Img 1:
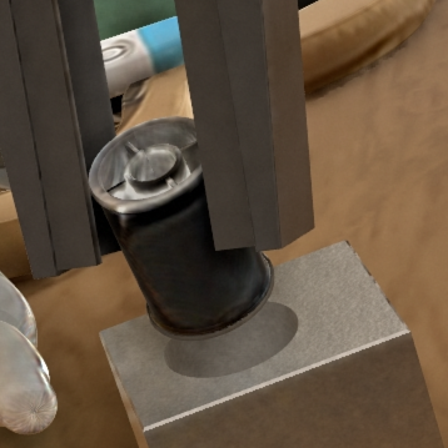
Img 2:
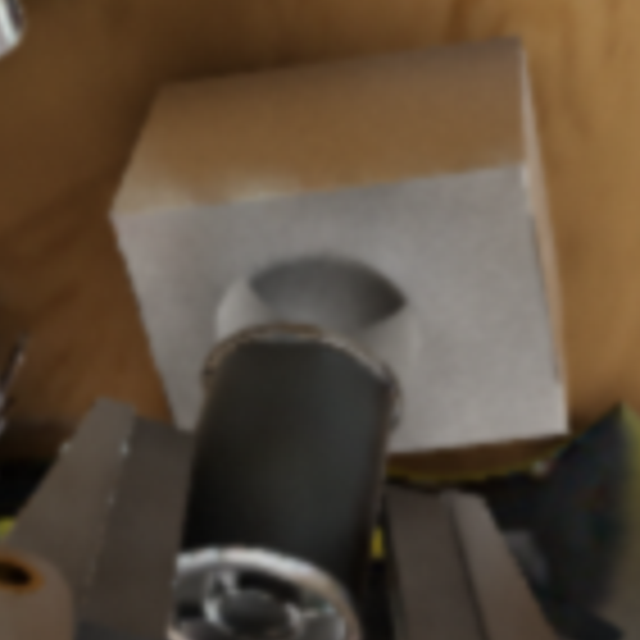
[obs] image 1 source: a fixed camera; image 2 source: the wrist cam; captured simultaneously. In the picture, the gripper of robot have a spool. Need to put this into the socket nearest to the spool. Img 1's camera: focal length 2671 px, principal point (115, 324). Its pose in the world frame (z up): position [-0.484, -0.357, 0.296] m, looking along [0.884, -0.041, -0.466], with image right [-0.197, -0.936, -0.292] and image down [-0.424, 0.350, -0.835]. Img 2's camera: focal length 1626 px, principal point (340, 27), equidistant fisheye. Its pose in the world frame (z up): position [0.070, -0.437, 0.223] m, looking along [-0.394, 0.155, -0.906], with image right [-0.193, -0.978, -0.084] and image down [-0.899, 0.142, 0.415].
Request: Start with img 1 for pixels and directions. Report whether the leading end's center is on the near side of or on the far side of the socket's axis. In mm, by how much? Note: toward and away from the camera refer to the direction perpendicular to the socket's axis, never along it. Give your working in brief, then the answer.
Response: Img 1: leading end at (210, 292), socket at (230, 338)
Img 2: leading end at (302, 392), socket at (317, 338)
Let g be the gap along the axis, d the offset away from img 1's camera, and s the offset to the right in img 1
s ≈ -0.9 mm
In img 1 it looks 9.3 mm out along the axis: 0.88 g + 0.48 d = 9.3
In img 2 it looks 6.8 mm out along the axis: 0.59 g - 0.79 d - 0.2 s = 6.8
Solving: g = 10.8 mm, d = -0.3 mm
=> near side, 0.3 mm
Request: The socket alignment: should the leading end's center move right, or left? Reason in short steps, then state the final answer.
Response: Leading end at (210, 292), socket at (230, 338)
Gap along the axis ≈ 10.8 mm
Pushed straight in, it lands at (226, 341)
Its miss has a component of 4.9 px left
Scale that way ≈ 5.32 px/mm
Offset = 4.9 / 5.32 = 0.9 mm
=> right
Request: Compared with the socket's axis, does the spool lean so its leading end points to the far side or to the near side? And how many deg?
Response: far side, 12 degrees
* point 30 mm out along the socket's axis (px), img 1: (186, 202)
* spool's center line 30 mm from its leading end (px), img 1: (157, 175)
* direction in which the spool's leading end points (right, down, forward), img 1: [0.34, 0.70, 0.63]
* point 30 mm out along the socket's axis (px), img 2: (292, 491)
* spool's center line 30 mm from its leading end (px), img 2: (259, 595)
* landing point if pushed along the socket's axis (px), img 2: (310, 341)
